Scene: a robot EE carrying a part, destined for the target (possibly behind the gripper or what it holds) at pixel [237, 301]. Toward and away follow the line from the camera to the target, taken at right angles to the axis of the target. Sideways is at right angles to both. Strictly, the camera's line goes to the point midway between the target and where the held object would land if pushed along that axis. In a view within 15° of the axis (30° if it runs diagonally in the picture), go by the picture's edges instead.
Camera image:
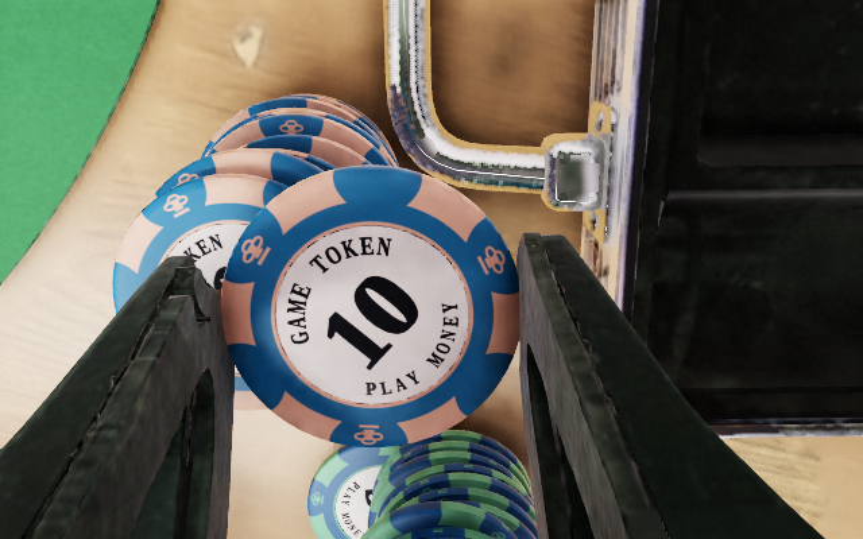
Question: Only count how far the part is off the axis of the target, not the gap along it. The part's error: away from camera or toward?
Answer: Toward the camera.
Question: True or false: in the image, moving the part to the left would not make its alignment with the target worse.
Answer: True
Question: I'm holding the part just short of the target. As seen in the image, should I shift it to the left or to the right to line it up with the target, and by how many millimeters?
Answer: To the left, 18 mm
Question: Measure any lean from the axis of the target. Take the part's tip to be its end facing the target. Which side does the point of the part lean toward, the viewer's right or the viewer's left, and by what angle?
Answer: The viewer's left, 2°
